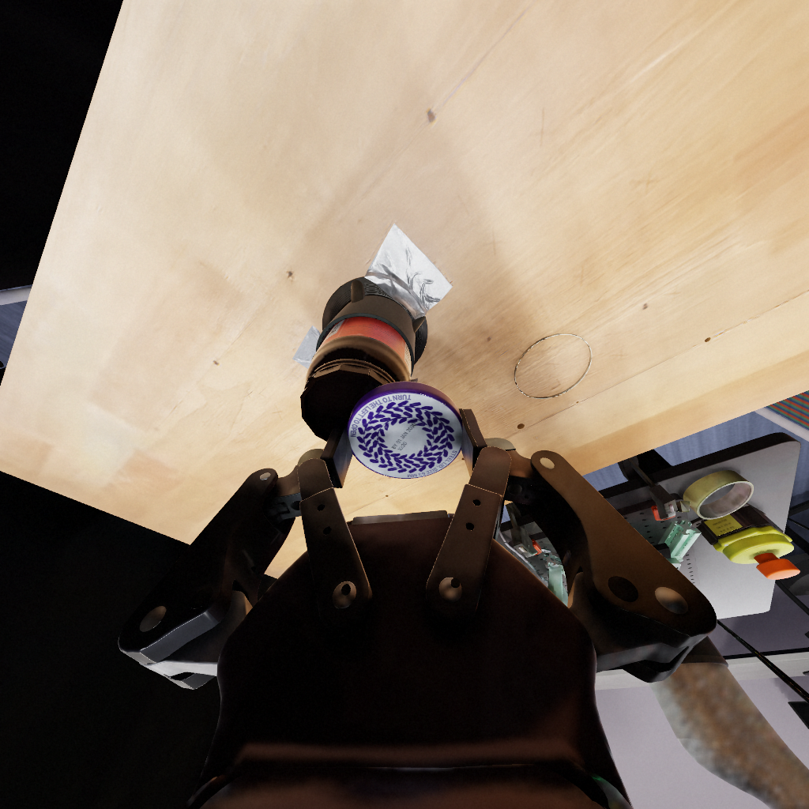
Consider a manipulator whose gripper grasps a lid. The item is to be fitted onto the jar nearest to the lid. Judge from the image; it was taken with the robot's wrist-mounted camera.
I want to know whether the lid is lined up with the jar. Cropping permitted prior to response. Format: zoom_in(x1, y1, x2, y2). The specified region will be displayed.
zoom_in(240, 300, 590, 650)
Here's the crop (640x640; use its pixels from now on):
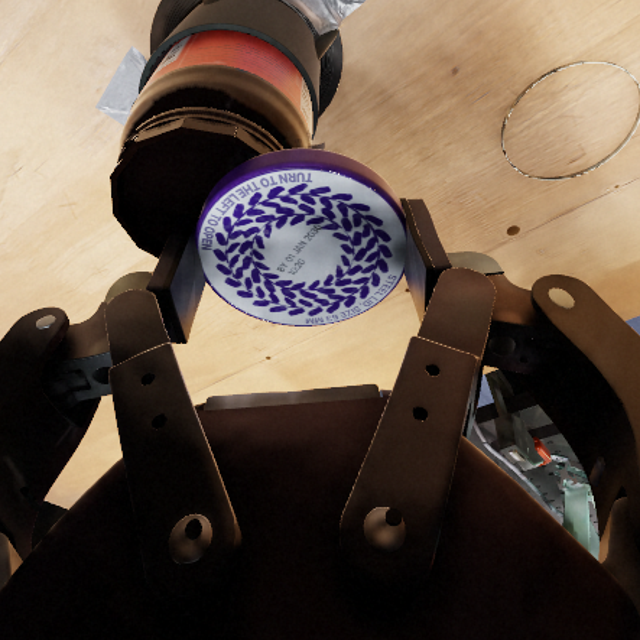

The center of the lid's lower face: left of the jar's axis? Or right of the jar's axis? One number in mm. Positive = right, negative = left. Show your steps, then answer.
Leading end at (302, 236), jar at (202, 209)
Gap along the axis ≈ 4.9 mm
Pushed straight on, it lands at (302, 226)
Its miss has a component of 101.3 px right
Scale that way ≈ 3.07 px/mm
Offset = 101.3 / 3.07 = 33.0 mm
=> 33.0

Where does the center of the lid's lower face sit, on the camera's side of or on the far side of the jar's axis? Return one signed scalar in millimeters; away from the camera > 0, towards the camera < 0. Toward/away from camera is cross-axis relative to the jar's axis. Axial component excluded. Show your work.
Leading end at (302, 236), jar at (202, 209)
Gap along the axis ≈ 4.9 mm
Pushed straight on, it lands at (302, 226)
Its miss has a component of 2.0 px away from the camera
Scale that way ≈ 2.36 px/mm
Offset = 2.0 / 2.36 = 0.8 mm
=> 0.8

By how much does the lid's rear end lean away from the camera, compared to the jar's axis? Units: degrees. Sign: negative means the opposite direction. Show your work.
If it were straight, the lid would be seen about 41° from end-on
It's seen about 40° from end-on
Its rear end leans 41 - 40 = 1° towards the camera, so its leading end points away from the camera
=> -1

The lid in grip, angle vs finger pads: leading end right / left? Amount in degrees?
Right, 1°
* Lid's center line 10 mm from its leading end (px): (302, 257)
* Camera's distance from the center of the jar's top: 15.3 cm
